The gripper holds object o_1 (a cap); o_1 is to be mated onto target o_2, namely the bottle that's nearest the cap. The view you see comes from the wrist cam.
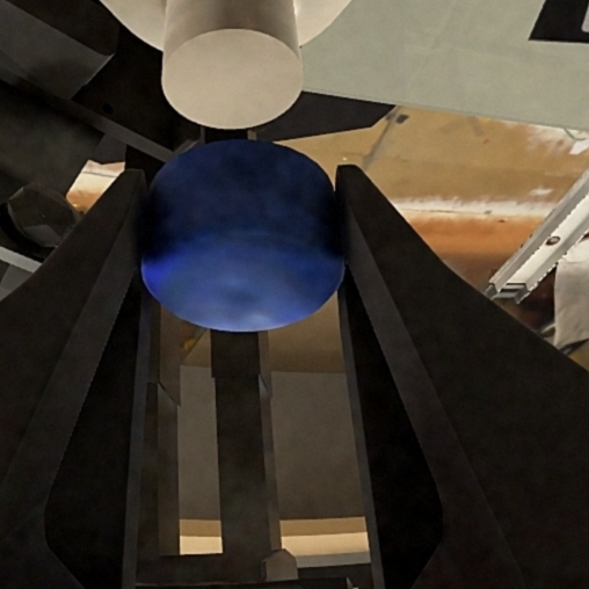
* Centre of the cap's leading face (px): (241, 204)
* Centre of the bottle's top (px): (232, 82)
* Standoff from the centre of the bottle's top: 23 mm
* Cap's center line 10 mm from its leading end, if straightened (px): (244, 260)
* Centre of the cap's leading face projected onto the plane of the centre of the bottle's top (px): (236, 94)

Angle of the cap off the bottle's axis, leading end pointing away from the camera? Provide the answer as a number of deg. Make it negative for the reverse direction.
+4.7

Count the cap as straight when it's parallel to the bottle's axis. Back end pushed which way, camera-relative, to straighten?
Away from the camera.

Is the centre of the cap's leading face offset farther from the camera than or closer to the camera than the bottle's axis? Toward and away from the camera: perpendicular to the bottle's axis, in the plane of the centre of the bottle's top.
Farther

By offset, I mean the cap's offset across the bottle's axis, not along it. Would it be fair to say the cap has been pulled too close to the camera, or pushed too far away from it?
pushed

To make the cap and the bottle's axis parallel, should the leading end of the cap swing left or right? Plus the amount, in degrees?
1.4° left

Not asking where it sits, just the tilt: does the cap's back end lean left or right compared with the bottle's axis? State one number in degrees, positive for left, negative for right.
+1.4
